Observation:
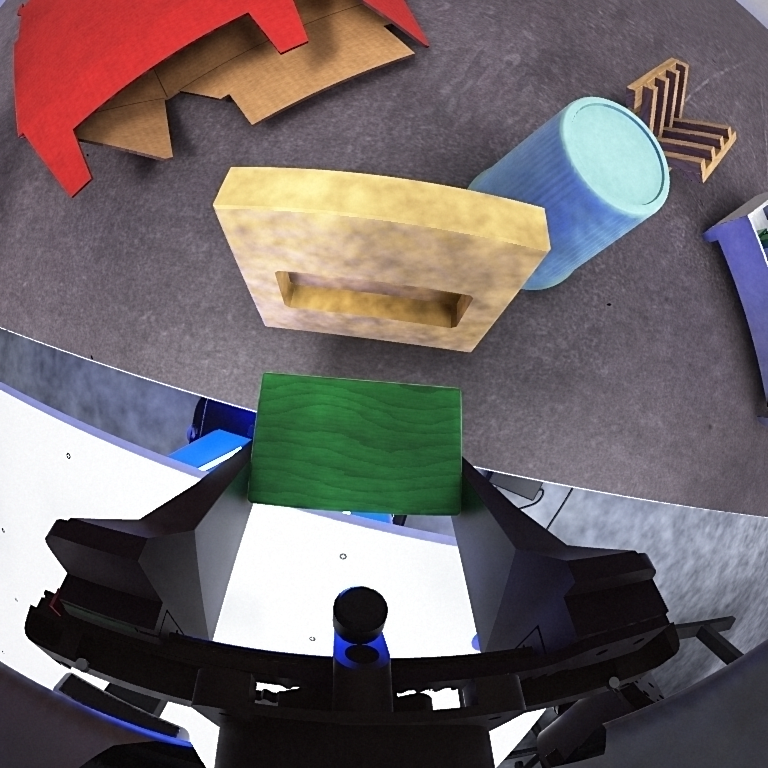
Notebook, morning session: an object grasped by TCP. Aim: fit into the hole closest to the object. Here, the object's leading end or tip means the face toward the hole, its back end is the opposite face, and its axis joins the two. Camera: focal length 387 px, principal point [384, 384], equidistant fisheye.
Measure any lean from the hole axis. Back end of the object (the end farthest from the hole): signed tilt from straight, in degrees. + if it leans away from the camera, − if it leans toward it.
-2°
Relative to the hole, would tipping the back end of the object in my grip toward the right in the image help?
No
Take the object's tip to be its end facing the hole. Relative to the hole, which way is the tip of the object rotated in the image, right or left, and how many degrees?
Left, 3 degrees
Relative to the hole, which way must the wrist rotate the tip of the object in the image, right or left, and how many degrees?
Right, 3 degrees
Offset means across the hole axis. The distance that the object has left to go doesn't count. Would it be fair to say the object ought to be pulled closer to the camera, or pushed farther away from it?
pulled
